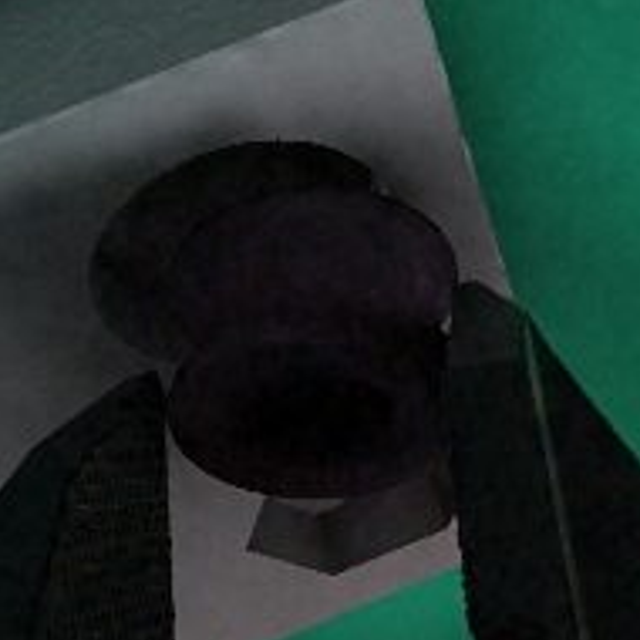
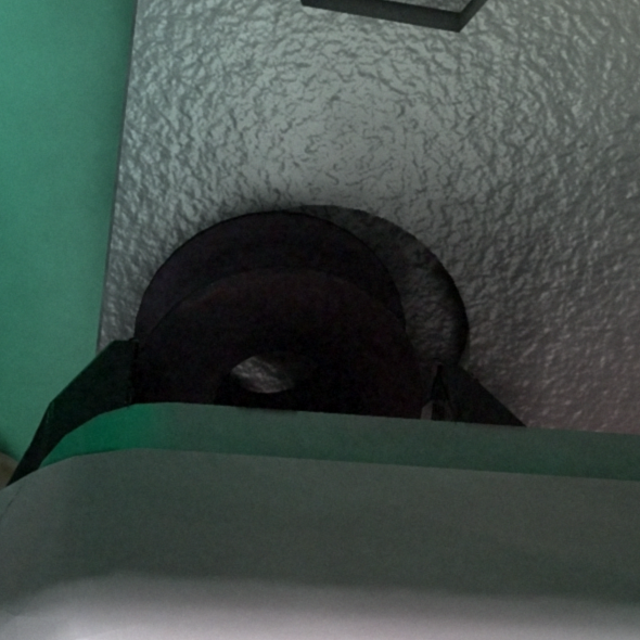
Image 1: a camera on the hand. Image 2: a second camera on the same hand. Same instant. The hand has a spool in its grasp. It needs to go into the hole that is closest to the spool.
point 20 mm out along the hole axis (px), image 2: x=305, y=424
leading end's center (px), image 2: x=269, y=340
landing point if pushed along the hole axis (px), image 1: x=302, y=247
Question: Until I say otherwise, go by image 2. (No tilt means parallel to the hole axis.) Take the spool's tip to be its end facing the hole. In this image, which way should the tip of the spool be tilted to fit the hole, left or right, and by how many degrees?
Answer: Right, 12 degrees
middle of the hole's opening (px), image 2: x=323, y=344
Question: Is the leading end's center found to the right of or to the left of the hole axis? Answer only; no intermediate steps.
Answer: left
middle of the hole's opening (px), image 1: x=246, y=258
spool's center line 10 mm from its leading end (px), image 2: x=276, y=381
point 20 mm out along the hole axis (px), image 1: x=287, y=408
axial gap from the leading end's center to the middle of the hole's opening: 5.2 mm
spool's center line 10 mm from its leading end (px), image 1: x=318, y=362
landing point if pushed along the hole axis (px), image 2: x=275, y=322
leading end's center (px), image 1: x=313, y=282
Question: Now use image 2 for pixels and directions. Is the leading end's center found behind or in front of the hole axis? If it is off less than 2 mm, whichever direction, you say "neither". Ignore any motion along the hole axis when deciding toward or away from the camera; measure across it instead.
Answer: neither
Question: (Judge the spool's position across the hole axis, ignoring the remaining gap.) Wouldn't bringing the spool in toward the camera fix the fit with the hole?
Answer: No
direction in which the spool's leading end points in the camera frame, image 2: [-0.08, -0.39, 0.92]
